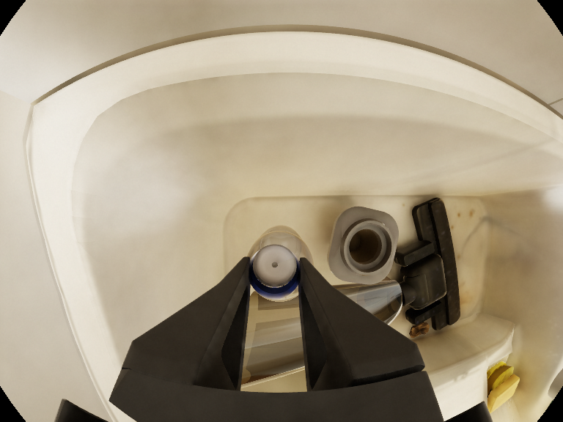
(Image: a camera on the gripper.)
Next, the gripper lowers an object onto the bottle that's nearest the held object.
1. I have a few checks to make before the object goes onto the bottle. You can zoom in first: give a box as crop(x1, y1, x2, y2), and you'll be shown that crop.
crop(190, 230, 320, 360)
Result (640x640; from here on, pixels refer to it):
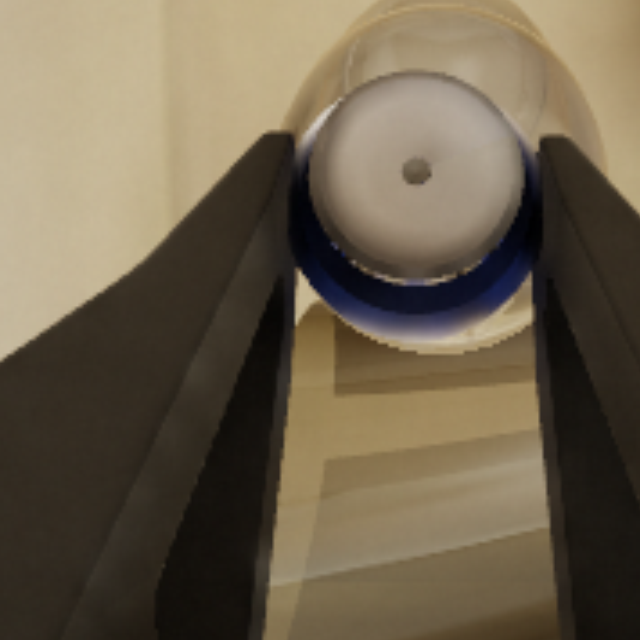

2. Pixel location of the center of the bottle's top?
(435, 276)

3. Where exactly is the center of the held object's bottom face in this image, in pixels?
(415, 223)

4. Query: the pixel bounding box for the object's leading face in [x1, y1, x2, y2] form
[296, 108, 534, 341]

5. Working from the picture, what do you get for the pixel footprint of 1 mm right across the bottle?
8.0

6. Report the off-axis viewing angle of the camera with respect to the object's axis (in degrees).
8°

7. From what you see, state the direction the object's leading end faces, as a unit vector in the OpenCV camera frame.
[-0.03, 0.42, 0.91]

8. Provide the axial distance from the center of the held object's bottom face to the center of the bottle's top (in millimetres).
15.8 mm

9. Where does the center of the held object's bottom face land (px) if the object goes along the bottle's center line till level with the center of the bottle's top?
(419, 190)

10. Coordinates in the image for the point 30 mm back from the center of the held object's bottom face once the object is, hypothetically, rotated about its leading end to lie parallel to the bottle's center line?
(404, 314)

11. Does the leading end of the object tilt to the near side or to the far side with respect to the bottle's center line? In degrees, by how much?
far side, 23°

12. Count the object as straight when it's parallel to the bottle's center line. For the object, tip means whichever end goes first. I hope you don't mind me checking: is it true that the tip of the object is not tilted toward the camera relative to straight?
Yes

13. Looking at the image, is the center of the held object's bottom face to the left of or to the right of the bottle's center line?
left

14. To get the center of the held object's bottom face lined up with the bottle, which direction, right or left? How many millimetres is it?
right, 2.8 mm

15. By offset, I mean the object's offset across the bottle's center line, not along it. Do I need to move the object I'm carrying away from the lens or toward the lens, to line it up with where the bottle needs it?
I need to move it away from the lens.

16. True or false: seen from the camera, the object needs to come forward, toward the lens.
False

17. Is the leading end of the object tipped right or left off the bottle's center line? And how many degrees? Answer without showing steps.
0°
